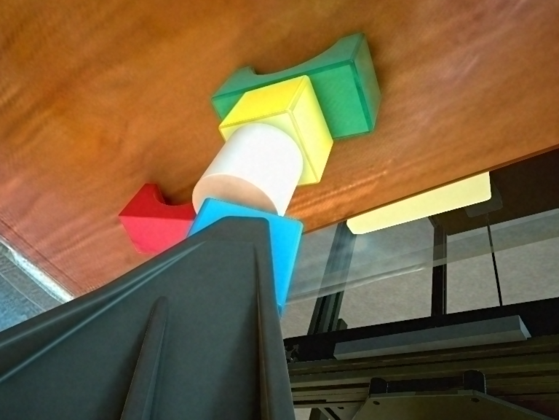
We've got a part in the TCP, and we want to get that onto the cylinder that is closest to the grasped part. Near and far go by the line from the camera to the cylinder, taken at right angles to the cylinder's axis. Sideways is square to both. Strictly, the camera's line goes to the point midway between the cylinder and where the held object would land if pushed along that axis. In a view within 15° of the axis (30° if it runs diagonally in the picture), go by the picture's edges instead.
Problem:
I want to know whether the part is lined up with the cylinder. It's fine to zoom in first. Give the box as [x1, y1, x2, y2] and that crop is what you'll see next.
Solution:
[180, 110, 400, 330]
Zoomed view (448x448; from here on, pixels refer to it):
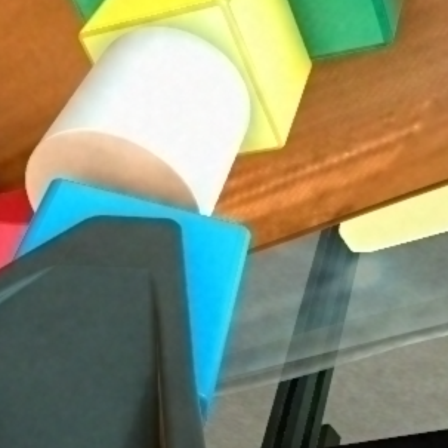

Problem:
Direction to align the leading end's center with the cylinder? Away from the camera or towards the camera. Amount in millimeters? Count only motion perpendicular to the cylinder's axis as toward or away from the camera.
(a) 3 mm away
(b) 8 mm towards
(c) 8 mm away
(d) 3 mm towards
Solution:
d

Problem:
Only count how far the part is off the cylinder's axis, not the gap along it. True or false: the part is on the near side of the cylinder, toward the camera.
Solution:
False

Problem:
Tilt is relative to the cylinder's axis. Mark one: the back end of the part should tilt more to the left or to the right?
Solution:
left

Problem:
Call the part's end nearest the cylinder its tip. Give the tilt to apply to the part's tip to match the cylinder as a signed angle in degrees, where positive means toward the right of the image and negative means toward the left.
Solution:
+5°

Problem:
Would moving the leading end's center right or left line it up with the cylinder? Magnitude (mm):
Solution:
8 mm left

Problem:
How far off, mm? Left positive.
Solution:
-8 mm

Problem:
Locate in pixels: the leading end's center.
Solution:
(141, 268)

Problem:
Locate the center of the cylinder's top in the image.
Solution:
(111, 207)

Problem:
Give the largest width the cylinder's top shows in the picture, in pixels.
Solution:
190

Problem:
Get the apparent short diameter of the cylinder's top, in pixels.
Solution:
130

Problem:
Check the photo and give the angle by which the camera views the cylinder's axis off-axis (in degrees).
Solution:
47

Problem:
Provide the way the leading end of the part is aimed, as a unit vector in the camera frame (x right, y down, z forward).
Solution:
[0.20, -0.66, 0.72]

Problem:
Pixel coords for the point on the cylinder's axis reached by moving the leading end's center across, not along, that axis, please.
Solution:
(98, 231)

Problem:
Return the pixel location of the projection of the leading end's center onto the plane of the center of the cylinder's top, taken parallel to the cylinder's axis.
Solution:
(153, 244)
